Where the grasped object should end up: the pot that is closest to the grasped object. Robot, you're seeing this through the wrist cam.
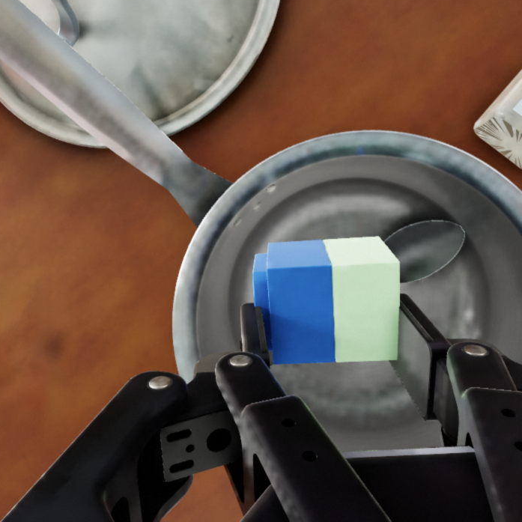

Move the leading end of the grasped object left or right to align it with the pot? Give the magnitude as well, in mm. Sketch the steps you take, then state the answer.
Leading end at [324, 281], pot at [365, 330]
Gap along the axis ≈ 17.9 mm
Pushed straight in, it lands at [324, 276]
Its miss has a component of 41.0 px left
Scale that way ≈ 2.61 px/mm
Offset = 41.0 / 2.61 = 15.7 mm
=> Right, 15.7 mm

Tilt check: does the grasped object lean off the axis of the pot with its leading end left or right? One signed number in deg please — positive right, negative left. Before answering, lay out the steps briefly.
Leading end at [324, 281]
30 mm back along its center line: [333, 313]
If it were straight, that would be at [325, 291]
The difference has a component of 8.3 px right
At about 3.37 px/mm, that's 8.3 / 3.37 = 2.5 mm
Its rear end leans asin(2.5 / 30) = 5° that way, so its leading end points left
=> -5

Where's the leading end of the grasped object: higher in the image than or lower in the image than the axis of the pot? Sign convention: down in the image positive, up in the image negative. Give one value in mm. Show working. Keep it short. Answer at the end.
Leading end at [324, 281], pot at [365, 330]
Gap along the axis ≈ 17.9 mm
Pushed straight in, it lands at [324, 276]
Its miss has a component of 52.2 px up in the image
Scale that way ≈ 2.55 px/mm
Offset = 52.2 / 2.55 = 20.5 mm
=> -20.5

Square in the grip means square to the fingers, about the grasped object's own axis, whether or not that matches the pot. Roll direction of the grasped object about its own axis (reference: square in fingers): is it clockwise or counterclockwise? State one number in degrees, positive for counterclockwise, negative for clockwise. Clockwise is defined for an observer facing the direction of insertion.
+2

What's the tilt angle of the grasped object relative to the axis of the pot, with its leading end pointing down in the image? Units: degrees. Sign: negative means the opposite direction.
-13

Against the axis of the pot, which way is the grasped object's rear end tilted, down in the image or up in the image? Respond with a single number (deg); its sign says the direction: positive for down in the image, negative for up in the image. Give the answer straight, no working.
+13

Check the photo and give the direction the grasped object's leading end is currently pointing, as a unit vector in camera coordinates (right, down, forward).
[0.08, -0.23, 0.97]

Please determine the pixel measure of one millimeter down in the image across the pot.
2.6
